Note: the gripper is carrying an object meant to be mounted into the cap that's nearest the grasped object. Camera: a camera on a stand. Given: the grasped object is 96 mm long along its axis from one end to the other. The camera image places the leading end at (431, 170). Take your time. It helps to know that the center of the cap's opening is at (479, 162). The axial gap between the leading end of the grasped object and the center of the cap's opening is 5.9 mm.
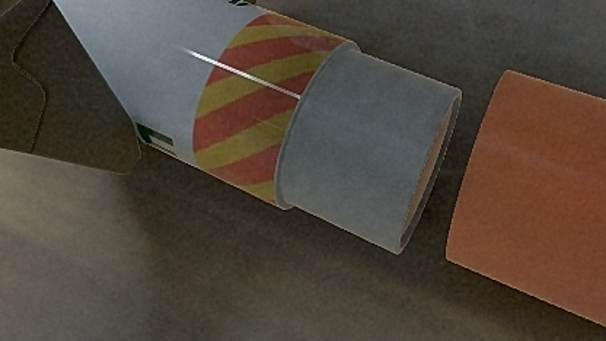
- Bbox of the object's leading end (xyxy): [397, 90, 462, 254]
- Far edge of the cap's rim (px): (485, 166)
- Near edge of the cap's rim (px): (470, 156)
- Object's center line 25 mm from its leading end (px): (281, 107)
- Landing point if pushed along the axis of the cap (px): (471, 185)
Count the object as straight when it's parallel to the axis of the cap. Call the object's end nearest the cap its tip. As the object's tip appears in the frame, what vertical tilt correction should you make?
Tip tilted up
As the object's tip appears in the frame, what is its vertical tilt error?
Tip tilted down
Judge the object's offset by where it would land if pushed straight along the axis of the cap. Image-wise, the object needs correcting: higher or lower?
Higher
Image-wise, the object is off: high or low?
Low
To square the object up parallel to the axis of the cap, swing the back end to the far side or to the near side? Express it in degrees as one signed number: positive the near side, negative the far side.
-4.2
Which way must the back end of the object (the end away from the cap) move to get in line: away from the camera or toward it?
Away from the camera
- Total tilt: 4.7°
